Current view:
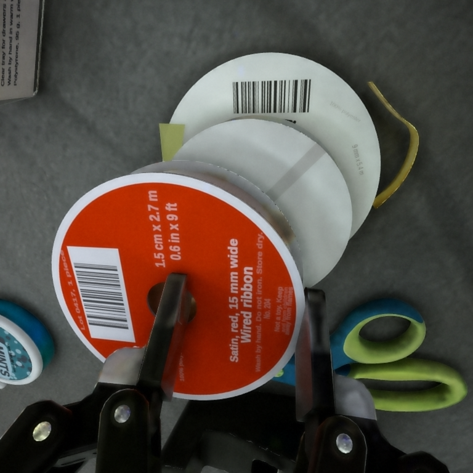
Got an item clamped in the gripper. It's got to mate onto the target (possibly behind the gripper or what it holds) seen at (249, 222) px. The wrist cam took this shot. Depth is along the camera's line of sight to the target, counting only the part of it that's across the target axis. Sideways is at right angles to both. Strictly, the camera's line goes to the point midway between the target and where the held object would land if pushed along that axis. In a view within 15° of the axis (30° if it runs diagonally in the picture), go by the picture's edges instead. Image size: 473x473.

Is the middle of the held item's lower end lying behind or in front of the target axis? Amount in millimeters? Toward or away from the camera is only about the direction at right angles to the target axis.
Behind, 33.0 mm

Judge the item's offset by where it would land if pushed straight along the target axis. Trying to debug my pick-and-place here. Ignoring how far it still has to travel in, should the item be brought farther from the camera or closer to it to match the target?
Closer

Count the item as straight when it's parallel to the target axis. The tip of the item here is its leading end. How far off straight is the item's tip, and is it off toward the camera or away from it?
3°, away from the camera
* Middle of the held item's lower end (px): [191, 272]
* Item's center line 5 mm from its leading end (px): [188, 277]
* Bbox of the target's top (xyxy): [158, 120, 351, 300]
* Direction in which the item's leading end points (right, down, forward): [0.18, -0.39, 0.91]
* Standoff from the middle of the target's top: 5.7 mm
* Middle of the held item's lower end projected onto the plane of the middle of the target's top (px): [195, 265]
